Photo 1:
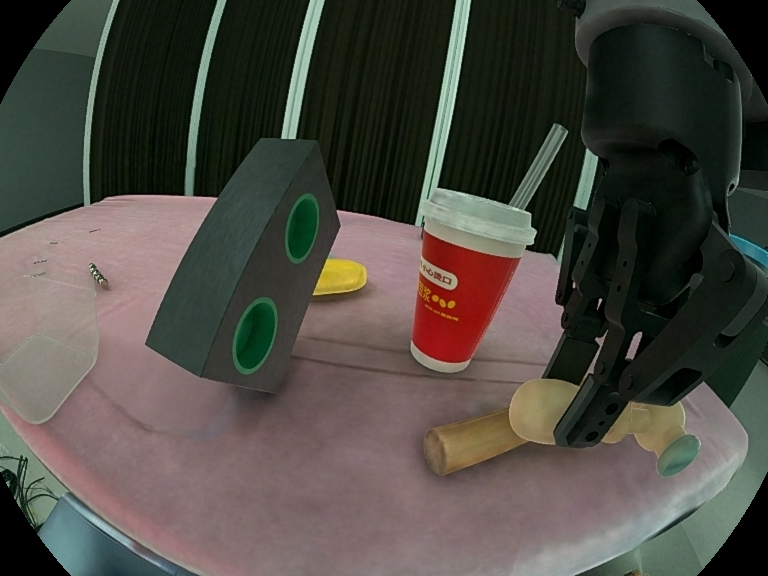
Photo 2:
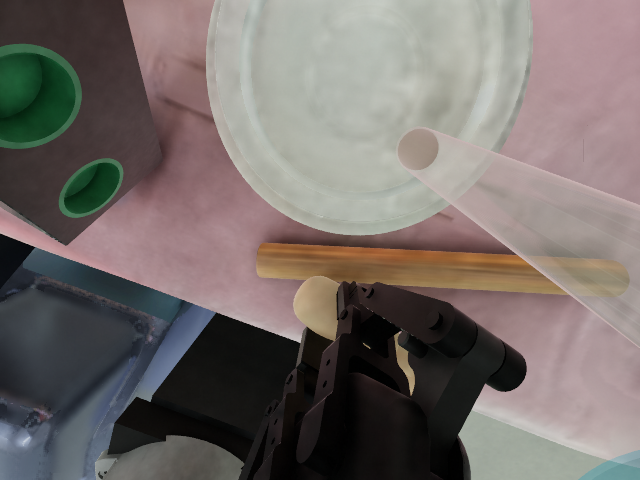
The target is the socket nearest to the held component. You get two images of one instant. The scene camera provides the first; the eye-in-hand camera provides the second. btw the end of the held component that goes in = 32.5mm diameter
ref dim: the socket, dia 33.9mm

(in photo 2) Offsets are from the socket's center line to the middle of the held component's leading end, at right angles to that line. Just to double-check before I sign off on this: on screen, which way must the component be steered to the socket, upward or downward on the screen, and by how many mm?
Downward, 14.0 mm
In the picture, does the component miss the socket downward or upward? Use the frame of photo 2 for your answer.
It misses upward in the picture.
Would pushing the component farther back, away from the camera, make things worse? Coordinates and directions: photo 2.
Yes
